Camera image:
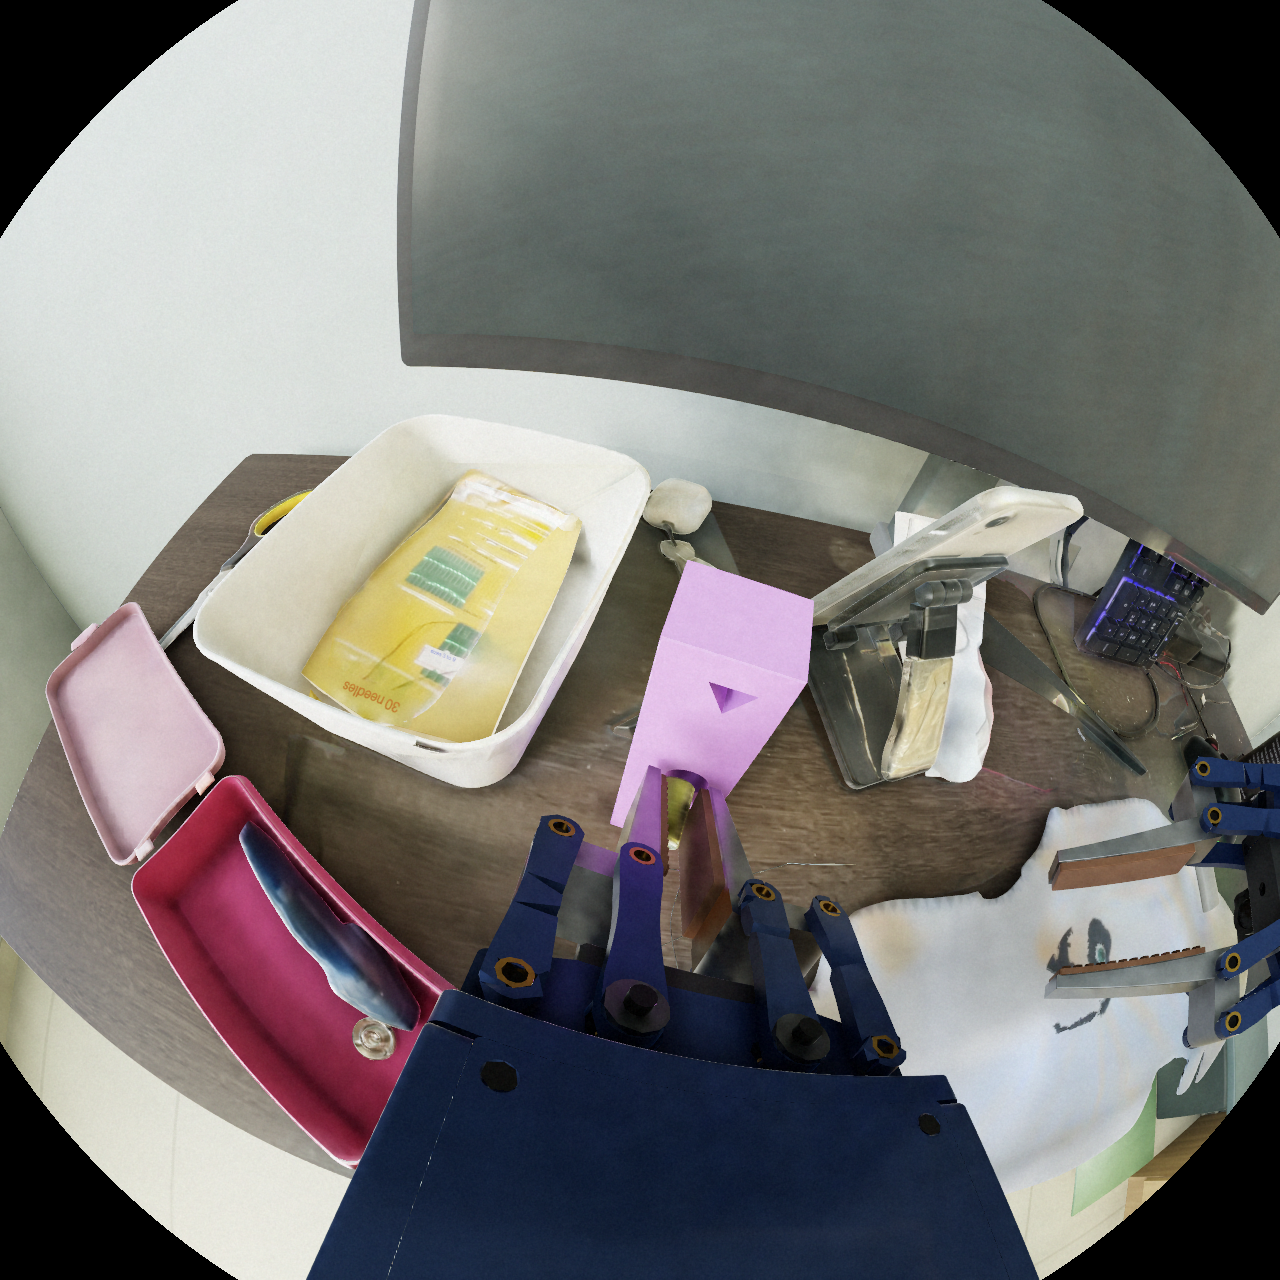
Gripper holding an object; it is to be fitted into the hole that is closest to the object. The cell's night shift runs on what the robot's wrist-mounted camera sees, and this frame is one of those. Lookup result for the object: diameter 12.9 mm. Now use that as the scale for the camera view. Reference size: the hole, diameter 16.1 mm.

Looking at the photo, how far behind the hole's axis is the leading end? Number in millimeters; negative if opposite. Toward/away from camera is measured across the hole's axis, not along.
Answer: -0.4
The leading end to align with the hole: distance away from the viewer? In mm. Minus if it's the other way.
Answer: +0.4
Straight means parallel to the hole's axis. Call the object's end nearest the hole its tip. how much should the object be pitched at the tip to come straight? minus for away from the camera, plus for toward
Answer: -7°
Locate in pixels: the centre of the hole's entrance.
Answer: (686, 781)
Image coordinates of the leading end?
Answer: (677, 783)
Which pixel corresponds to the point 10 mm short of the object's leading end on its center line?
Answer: (670, 809)
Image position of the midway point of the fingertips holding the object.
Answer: (673, 809)
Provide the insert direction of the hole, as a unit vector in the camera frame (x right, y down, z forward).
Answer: [0.28, -0.72, 0.64]
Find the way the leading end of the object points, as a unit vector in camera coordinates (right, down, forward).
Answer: [0.28, -0.79, 0.55]
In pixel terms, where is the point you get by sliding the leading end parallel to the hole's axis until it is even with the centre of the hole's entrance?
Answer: (678, 778)
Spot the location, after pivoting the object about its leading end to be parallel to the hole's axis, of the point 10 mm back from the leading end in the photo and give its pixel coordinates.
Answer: (670, 808)
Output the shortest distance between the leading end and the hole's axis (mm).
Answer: 2.8
